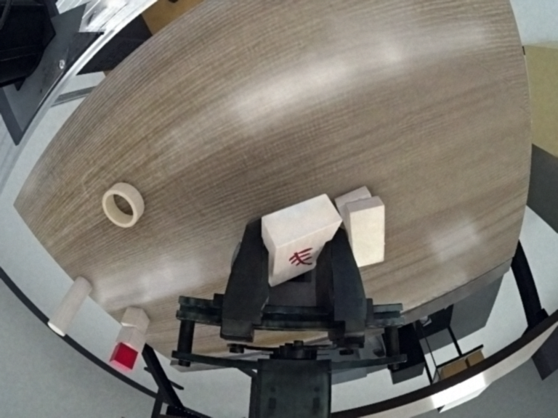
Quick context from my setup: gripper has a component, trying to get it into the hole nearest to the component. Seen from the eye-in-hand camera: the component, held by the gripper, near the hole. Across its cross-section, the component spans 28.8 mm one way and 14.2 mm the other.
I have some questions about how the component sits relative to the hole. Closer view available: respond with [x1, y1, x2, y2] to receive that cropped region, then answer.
[250, 180, 370, 300]
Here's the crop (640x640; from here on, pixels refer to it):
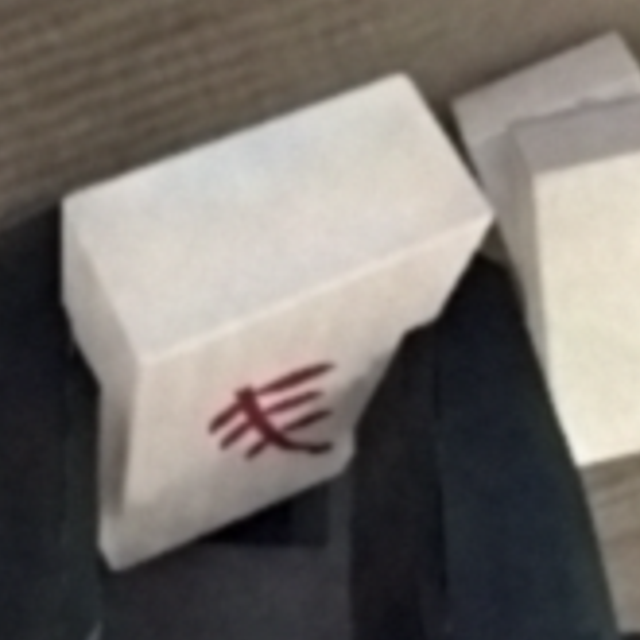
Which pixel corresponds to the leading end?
[204, 467]
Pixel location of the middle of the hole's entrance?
[186, 465]
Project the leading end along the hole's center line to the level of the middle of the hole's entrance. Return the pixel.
[202, 472]
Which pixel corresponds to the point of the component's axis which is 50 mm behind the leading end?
[264, 271]
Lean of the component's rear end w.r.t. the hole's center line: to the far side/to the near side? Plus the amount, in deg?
Near side, 1 degree
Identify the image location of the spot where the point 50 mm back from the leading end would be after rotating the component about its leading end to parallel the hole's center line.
[268, 263]
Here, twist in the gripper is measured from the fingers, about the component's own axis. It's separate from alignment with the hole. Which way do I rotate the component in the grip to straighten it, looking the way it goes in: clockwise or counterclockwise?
clockwise
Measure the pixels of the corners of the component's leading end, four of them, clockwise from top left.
[60, 462], [289, 366], [345, 471], [112, 574]
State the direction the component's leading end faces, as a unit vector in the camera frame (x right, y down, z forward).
[-0.06, 0.52, 0.85]
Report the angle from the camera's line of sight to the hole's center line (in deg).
19 degrees
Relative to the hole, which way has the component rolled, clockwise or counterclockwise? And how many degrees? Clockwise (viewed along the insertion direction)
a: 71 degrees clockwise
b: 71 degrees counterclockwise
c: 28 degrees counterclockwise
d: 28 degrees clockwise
c
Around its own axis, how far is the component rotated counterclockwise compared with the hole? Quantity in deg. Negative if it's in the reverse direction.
+28
